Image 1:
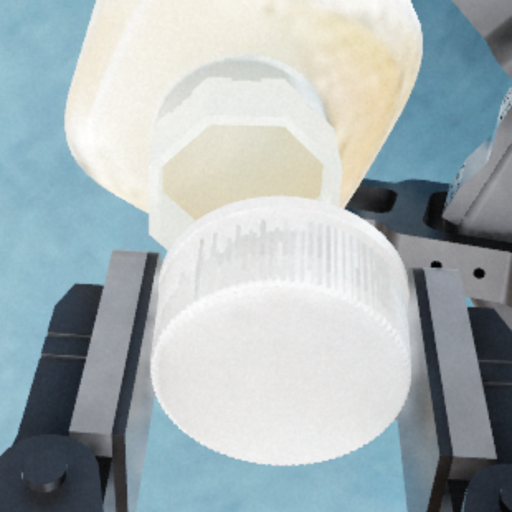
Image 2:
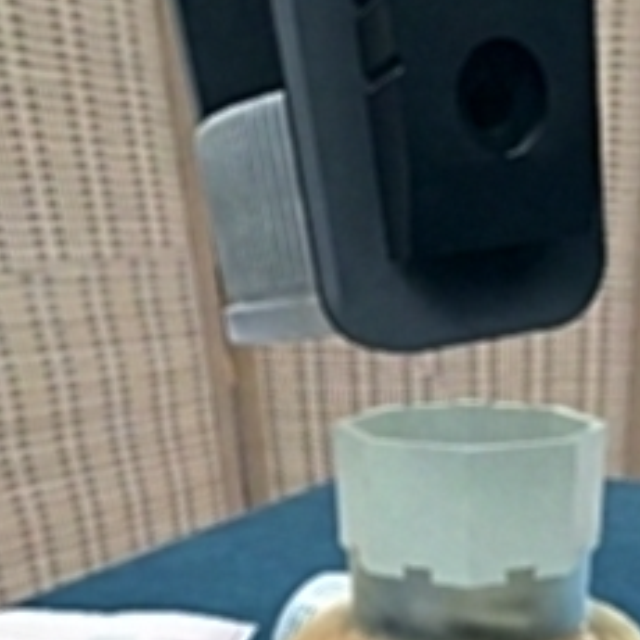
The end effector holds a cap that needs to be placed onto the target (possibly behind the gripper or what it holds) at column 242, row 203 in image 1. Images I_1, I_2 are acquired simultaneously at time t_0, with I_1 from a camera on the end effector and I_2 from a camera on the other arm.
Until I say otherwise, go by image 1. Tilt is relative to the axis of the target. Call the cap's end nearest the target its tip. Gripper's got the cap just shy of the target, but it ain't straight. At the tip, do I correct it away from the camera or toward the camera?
Away

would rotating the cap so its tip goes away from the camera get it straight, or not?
yes

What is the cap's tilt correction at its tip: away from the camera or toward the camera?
The tip needs 7° away from the camera.

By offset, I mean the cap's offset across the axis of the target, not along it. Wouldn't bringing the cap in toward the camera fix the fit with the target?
Yes

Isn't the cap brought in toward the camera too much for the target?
No

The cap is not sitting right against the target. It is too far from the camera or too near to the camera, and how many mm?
Too far from the camera, by 9.2 mm.

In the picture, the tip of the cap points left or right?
right

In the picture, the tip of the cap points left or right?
right

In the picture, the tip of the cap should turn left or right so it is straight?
left

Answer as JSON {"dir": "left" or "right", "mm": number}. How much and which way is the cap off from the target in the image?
{"dir": "right", "mm": 5.2}
